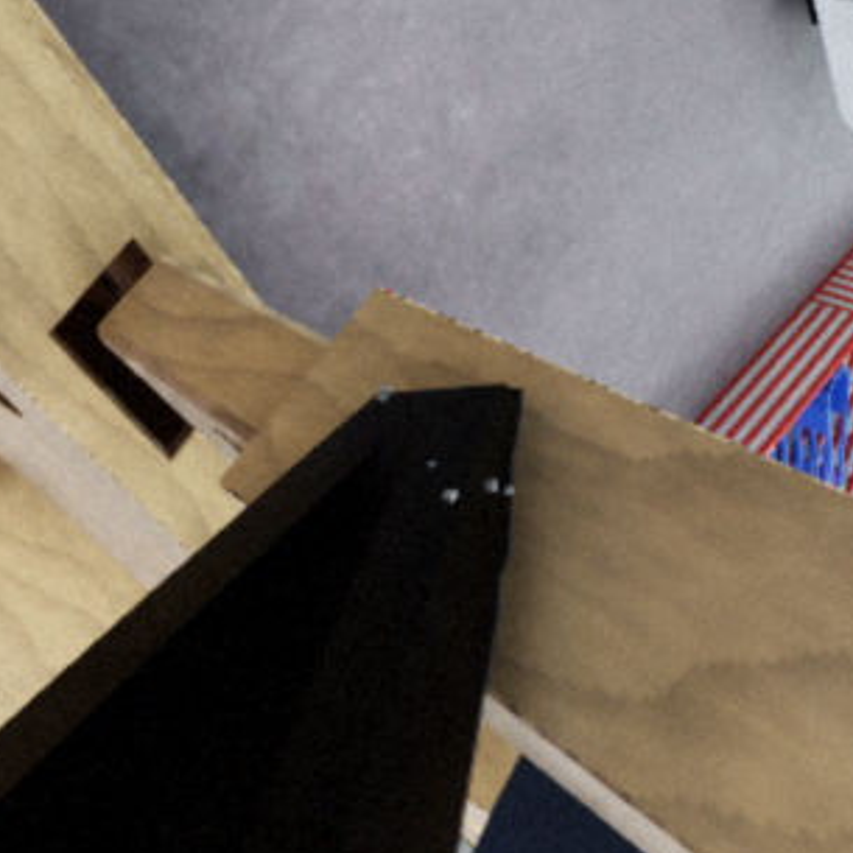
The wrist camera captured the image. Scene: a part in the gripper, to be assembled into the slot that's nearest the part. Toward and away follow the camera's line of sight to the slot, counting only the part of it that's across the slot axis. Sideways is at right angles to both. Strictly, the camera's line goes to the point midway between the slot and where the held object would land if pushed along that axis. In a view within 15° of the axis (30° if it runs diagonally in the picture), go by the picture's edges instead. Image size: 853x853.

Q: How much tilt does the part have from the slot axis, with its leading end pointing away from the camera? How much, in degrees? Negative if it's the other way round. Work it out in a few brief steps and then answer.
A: Leading end at (193, 354)
50 mm back along its center line: (521, 563)
If it were straight, that would be at (610, 560)
The difference has a component of 66.0 px toward the camera
At about 6.25 px/mm, that's 66.0 / 6.25 = 10.6 mm
Its tail end leans asin(10.6 / 50) = 12° that way, so its leading end points away from the camera
Answer: 12
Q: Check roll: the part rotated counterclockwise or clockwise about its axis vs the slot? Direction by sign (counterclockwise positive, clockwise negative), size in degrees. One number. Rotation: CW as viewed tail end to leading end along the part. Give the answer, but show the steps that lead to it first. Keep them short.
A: Across its leading end, its midline runs from (158, 394) to (226, 316)
Matched to the slot, that would run from (157, 394) to (227, 317)
So it's rolled about 2° counterclockwise
Answer: 2
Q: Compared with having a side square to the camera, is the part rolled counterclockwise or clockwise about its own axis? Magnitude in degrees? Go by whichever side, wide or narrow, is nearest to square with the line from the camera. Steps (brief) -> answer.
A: Across its leading end, its midline runs from (158, 394) to (226, 316)
Square to the camera, that would run from (164, 399) to (221, 311)
So it's rolled about 10° clockwise
Answer: clockwise, 10°
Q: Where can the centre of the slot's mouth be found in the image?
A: (152, 353)
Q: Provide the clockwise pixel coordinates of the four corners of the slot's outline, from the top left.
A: (132, 242), (237, 370), (170, 457), (52, 333)
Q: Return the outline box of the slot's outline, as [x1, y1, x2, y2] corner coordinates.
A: [52, 242, 237, 457]
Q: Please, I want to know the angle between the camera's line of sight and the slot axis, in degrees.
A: 44°
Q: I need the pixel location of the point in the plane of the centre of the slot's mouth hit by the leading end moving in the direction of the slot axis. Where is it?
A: (161, 339)
